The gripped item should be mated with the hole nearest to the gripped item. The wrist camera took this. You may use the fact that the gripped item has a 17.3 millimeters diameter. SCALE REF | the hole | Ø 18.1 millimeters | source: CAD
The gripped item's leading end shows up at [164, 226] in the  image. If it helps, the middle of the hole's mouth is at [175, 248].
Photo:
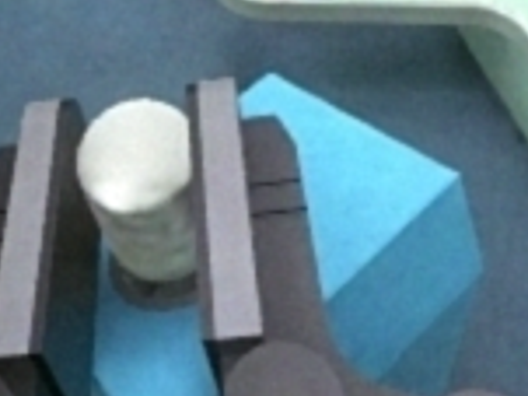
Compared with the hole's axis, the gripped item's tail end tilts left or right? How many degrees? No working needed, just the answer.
1 degree right
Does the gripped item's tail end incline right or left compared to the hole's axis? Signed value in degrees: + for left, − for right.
-1
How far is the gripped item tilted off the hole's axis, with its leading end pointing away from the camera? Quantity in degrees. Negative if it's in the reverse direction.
19
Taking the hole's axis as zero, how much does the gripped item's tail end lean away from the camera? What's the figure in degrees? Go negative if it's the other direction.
-19
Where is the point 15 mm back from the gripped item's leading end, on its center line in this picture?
[145, 175]
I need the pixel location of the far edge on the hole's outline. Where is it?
[159, 209]
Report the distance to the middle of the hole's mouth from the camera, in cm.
15.1 cm
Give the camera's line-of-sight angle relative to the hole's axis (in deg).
46
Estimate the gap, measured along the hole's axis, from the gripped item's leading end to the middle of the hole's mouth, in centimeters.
0.51
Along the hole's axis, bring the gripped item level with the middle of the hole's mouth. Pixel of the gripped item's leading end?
[174, 250]
